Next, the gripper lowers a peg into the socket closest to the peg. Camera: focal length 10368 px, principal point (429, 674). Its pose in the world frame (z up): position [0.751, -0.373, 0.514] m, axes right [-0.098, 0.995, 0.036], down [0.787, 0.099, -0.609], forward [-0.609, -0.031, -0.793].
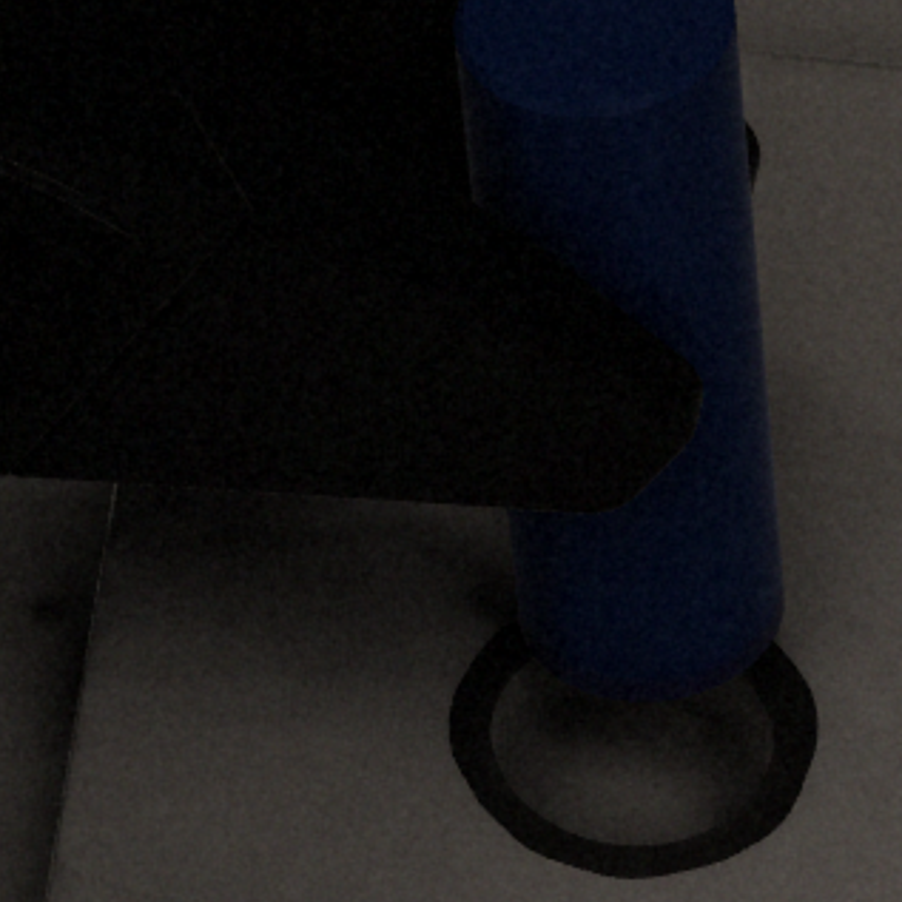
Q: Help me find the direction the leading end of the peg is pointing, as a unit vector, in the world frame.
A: [0.09, 0.13, -0.99]
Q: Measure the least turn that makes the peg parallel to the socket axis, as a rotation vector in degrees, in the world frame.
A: [-7, 5, 0]
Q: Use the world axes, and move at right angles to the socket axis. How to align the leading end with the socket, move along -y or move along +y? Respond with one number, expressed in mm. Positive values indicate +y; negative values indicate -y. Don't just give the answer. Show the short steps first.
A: Move right ≈ -0.6 mm, along [-0.02, 1.00, 0.00]
Move farther from the camera ≈ -7.4 mm, along [-1.00, -0.02, 0.00]
y: -0.6 × 1.0 + -7.4 × -0.02 = -0.5 mm
Answer: -0.5
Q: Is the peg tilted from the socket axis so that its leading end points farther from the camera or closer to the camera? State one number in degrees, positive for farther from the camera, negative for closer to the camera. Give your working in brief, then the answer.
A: If it were straight, the peg would be seen about 38° from end-on
It's seen about 44° from end-on
Its top leans 44 - 38 = 6° farther from the camera, so its leading end points closer to the camera
Answer: -6
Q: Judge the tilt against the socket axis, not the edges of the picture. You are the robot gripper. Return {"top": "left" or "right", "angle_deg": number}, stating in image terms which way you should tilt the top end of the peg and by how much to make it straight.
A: {"top": "right", "angle_deg": 7}
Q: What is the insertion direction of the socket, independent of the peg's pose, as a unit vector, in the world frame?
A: [0.00, 0.00, -1.00]
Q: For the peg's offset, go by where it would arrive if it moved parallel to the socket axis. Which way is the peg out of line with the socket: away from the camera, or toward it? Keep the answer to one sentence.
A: It is out of line away from the camera.
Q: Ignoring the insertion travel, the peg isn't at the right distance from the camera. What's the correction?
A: Bring it closer to the camera.
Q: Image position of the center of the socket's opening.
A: (632, 731)
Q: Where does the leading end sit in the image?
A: (652, 610)
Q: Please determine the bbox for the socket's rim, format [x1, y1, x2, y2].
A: [492, 621, 772, 844]
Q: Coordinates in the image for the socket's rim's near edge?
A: (622, 845)
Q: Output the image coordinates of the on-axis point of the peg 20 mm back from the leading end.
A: (629, 376)
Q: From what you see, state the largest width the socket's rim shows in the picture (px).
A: 282
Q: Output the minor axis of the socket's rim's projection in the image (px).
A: 223
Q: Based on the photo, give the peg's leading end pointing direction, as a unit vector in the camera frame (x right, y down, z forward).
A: [0.08, 0.69, 0.72]
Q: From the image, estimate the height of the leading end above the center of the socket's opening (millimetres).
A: 2.5
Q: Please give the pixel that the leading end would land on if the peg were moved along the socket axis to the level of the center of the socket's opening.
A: (650, 635)
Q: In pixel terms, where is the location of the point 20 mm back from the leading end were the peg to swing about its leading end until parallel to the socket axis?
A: (670, 402)
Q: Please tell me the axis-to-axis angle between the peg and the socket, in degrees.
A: 9
